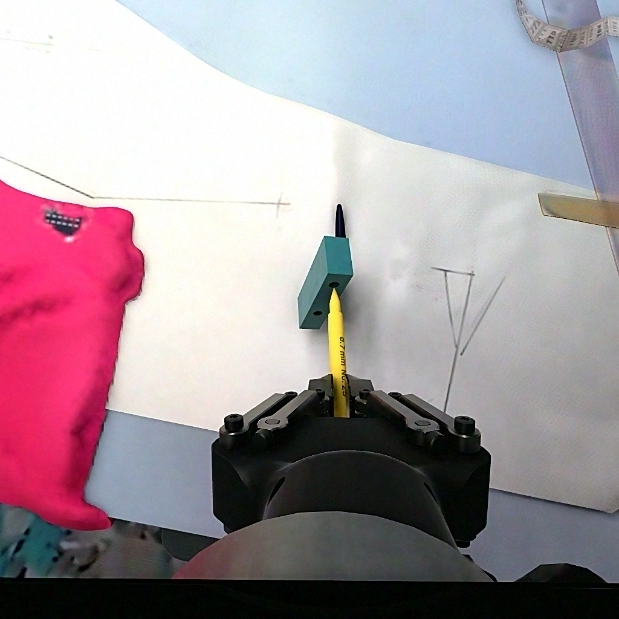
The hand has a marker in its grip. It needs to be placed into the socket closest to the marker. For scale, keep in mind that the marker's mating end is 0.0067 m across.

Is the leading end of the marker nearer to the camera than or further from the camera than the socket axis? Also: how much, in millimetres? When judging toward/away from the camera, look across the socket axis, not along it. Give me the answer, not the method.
1.6 mm further

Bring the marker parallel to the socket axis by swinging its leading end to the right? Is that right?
No
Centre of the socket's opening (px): (334, 284)
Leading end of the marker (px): (334, 287)
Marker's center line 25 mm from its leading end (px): (335, 318)
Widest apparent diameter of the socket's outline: 11 px
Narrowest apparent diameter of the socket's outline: 5 px
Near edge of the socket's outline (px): (333, 282)
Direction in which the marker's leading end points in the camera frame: [-0.01, -0.88, 0.47]
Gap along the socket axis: 1.5 mm
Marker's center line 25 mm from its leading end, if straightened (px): (337, 318)
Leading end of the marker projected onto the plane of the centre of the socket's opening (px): (334, 286)
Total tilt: 3 degrees
